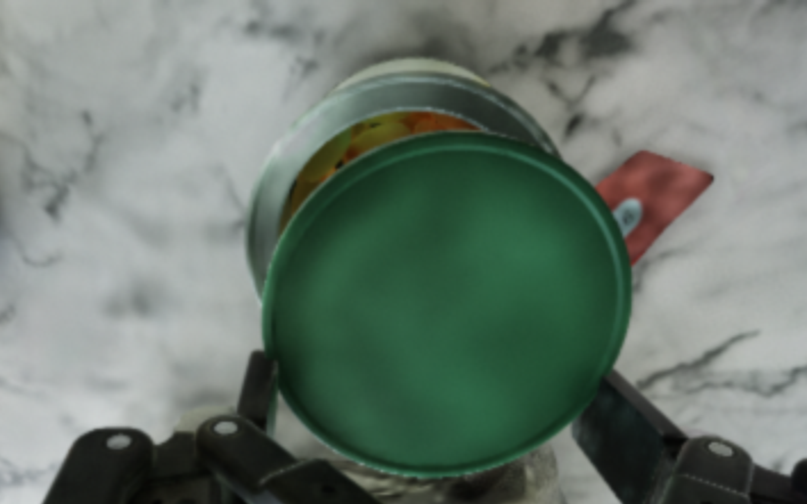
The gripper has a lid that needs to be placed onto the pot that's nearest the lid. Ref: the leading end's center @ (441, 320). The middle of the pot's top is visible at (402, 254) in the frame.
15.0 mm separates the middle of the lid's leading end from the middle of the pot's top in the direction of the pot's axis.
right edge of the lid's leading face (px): (622, 296)
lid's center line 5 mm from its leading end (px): (445, 328)
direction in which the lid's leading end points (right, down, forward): [-0.02, -0.46, 0.89]
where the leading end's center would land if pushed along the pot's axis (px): (438, 295)
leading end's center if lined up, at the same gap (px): (402, 276)
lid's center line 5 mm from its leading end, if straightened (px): (442, 329)

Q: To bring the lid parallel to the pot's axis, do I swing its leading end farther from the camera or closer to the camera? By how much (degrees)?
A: closer, 3°

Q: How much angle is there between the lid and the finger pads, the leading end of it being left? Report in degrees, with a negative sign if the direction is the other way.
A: 0

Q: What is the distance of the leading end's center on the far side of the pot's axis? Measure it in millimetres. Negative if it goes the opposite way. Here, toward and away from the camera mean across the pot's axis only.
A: 12.6

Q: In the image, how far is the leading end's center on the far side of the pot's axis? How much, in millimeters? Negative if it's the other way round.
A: 12.6

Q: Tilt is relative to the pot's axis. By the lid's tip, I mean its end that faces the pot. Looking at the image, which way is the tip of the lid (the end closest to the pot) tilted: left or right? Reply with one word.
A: left

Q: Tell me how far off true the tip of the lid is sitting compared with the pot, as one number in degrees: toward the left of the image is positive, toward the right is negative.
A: 8°
